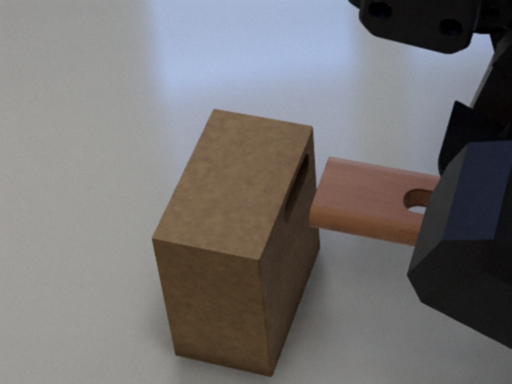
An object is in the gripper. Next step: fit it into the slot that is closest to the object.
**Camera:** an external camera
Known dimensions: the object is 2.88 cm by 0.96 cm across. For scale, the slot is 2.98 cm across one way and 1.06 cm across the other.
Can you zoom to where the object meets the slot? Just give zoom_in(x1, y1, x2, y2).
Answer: zoom_in(230, 60, 450, 280)
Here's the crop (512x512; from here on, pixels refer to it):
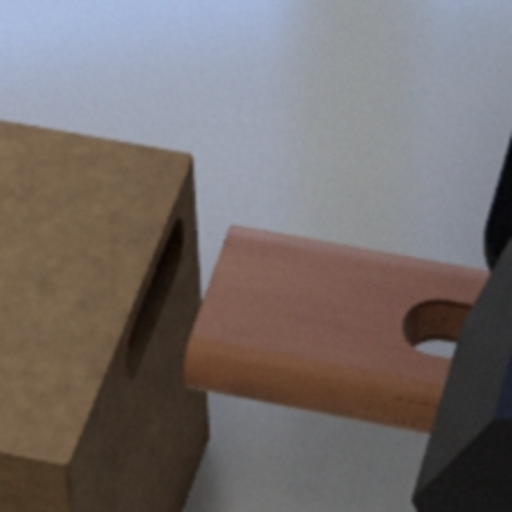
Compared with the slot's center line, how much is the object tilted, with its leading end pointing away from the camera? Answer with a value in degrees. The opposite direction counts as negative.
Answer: -1
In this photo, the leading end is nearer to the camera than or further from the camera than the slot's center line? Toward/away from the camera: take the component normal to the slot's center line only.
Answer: Nearer
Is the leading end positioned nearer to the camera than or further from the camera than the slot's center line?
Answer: Nearer
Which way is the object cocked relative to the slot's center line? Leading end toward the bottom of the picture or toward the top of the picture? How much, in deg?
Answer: 0°
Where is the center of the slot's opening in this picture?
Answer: [155, 298]
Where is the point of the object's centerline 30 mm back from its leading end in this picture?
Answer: [407, 342]
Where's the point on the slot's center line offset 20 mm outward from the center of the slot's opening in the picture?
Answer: [283, 322]
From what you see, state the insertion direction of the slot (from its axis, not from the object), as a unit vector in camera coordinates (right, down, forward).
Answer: [-0.95, -0.18, 0.26]
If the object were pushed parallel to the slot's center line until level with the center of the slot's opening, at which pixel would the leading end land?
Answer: [146, 293]
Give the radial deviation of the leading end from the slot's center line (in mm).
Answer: 6 mm
